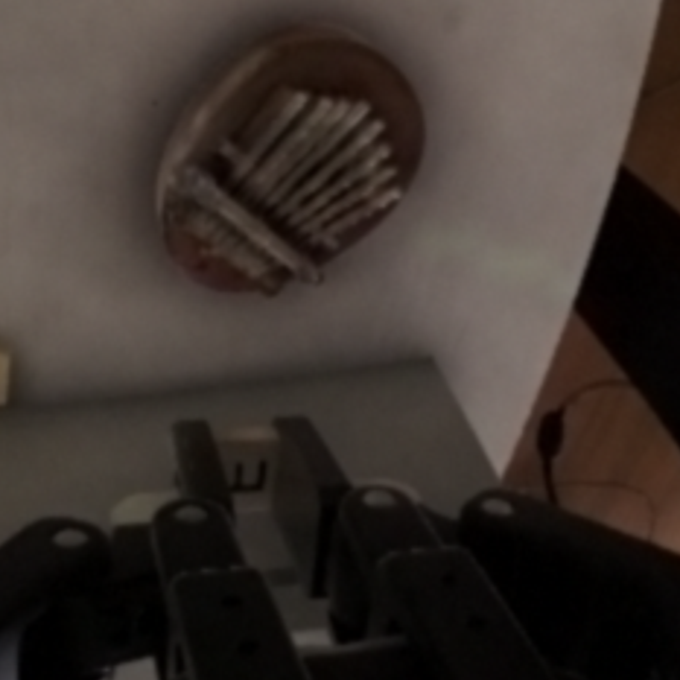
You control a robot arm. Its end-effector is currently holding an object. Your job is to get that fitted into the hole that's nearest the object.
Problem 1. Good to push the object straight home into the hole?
Not yet. Swing the object's back end 5° to the left and 7° nearer to the camera, pivoting on its leading end. Move the object 11 mm to the right. Then slide it straight in.
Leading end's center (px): x=232, y=506
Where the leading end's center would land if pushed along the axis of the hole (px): x=233, y=576
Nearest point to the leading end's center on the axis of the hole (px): x=286, y=507
